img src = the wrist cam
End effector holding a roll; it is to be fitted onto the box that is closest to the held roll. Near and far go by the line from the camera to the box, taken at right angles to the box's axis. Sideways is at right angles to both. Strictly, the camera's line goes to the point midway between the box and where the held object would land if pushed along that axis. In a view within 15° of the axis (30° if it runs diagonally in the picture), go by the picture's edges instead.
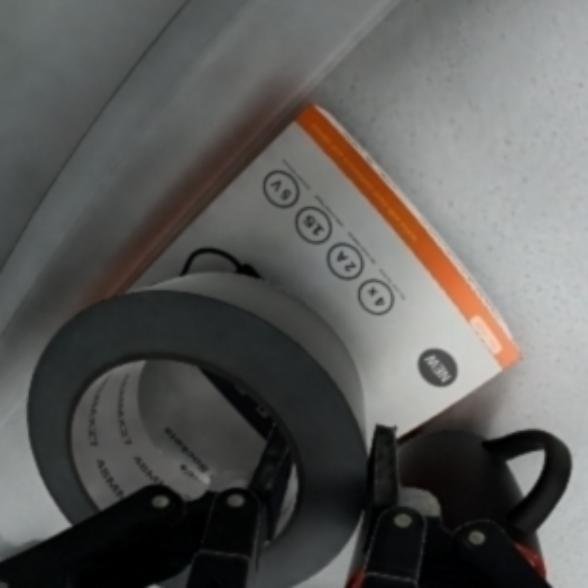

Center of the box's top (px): (243, 377)
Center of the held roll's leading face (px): (220, 411)
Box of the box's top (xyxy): [51, 99, 522, 530]
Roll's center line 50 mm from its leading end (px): (174, 472)
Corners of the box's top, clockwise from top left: (312, 99), (522, 357), (199, 530), (51, 369)
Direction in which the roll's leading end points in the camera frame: [0.26, -0.05, 0.96]
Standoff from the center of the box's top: 15 mm
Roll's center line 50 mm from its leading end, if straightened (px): (163, 489)

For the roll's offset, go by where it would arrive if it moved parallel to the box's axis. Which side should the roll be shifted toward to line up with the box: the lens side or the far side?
the lens side

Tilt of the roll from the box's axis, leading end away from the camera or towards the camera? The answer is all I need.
Away
